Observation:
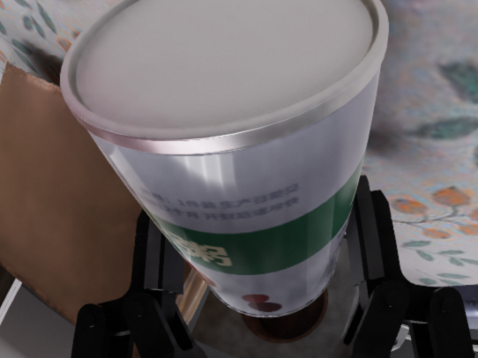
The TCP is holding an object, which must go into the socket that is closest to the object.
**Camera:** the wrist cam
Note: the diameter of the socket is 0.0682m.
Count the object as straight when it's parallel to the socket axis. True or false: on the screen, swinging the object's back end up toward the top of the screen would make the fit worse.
True
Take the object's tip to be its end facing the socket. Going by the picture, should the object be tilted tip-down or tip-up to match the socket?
tip-up
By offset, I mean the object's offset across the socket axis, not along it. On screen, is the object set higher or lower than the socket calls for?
higher
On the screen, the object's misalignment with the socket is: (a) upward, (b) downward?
(a) upward
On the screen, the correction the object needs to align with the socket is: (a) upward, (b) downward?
(b) downward
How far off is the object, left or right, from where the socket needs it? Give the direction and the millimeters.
25.9 mm right
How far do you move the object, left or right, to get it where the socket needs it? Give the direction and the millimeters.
25.9 mm left
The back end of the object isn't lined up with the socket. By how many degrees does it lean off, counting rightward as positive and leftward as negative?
+12.4°
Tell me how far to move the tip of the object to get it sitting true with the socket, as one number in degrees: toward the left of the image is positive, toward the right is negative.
-12.4°
